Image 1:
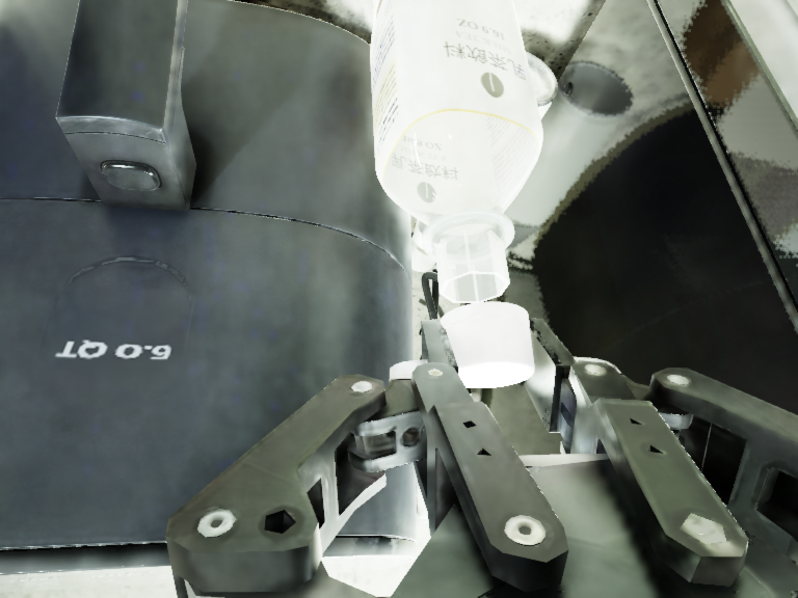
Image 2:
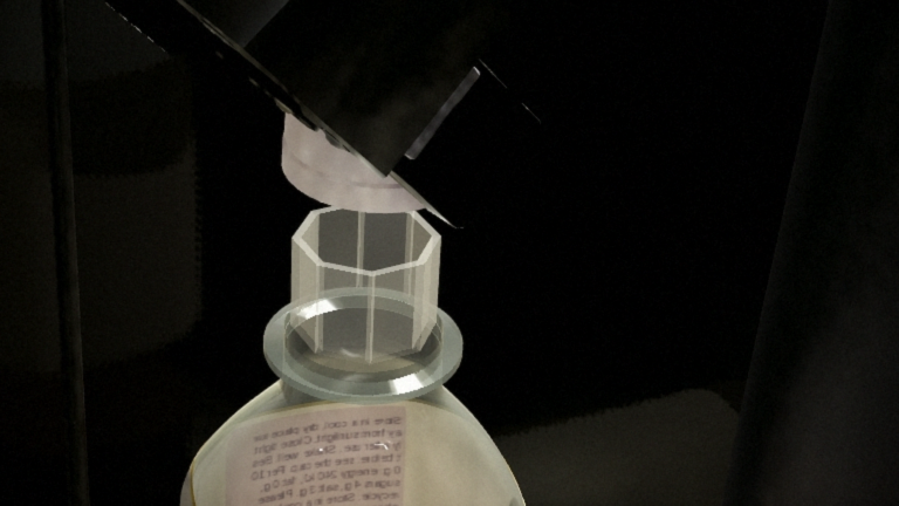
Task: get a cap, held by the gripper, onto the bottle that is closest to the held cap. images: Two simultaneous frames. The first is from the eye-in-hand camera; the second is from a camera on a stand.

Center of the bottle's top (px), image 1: (474, 288)
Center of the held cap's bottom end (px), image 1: (483, 319)
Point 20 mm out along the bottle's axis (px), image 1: (481, 343)
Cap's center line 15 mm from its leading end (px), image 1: (488, 362)
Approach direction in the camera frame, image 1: [-0.05, -0.89, 0.46]
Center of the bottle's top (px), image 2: (367, 236)
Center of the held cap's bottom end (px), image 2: (373, 168)
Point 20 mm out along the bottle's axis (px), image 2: (370, 125)
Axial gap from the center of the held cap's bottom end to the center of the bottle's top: 10.8 mm
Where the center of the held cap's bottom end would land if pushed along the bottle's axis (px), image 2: (371, 226)
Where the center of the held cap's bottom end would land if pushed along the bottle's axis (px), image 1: (479, 291)

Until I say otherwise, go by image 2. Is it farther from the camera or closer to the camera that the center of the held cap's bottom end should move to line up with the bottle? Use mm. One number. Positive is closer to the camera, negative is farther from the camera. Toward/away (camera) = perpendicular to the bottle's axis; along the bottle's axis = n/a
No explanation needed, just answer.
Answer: 3.1

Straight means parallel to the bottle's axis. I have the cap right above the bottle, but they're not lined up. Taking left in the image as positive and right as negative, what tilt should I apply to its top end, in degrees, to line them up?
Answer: 2°

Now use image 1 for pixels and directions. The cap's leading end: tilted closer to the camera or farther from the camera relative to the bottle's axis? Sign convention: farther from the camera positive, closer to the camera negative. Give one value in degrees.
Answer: -1

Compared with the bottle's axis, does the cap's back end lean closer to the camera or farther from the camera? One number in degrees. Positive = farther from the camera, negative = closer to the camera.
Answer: 1

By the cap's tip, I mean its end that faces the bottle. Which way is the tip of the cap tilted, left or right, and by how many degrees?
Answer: Right, 2 degrees

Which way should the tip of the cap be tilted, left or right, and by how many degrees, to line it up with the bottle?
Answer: Left, 2 degrees
